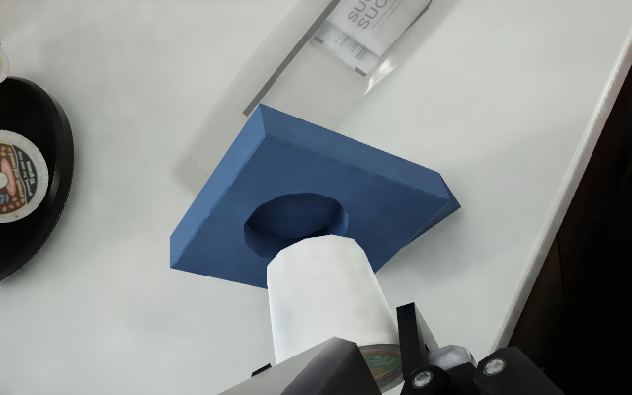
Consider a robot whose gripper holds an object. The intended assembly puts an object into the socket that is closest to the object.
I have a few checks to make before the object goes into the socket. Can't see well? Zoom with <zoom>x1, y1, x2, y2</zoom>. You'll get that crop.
<zoom>170, 155, 410, 395</zoom>
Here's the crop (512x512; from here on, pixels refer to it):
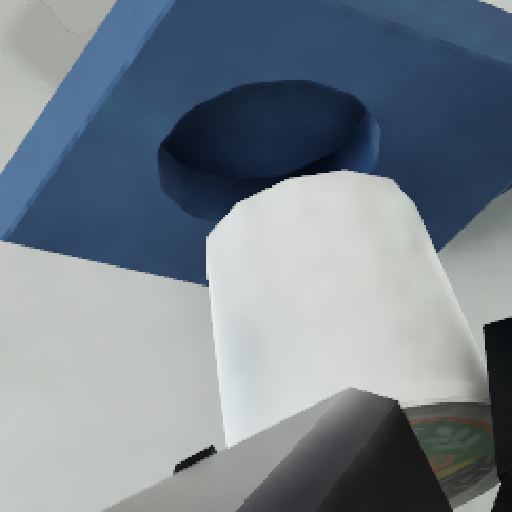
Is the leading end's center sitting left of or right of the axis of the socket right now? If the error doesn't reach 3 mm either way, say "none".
Right
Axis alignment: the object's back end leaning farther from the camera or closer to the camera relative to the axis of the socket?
Farther
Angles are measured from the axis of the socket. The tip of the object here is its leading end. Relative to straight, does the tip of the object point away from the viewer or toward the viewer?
toward
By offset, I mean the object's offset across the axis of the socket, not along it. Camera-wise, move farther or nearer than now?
Nearer
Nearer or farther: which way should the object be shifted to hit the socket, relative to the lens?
Nearer
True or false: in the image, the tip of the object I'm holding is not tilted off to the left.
False
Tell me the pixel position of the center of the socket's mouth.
(269, 158)
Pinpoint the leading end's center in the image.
(309, 231)
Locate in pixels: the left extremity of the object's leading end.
(204, 257)
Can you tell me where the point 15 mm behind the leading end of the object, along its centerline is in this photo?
(329, 306)
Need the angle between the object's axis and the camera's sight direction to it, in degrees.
59
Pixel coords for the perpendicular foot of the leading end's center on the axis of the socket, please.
(280, 215)
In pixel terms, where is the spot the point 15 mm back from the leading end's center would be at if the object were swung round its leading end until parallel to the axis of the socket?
(324, 303)
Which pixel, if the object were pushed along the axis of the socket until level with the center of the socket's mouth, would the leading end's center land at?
(297, 174)
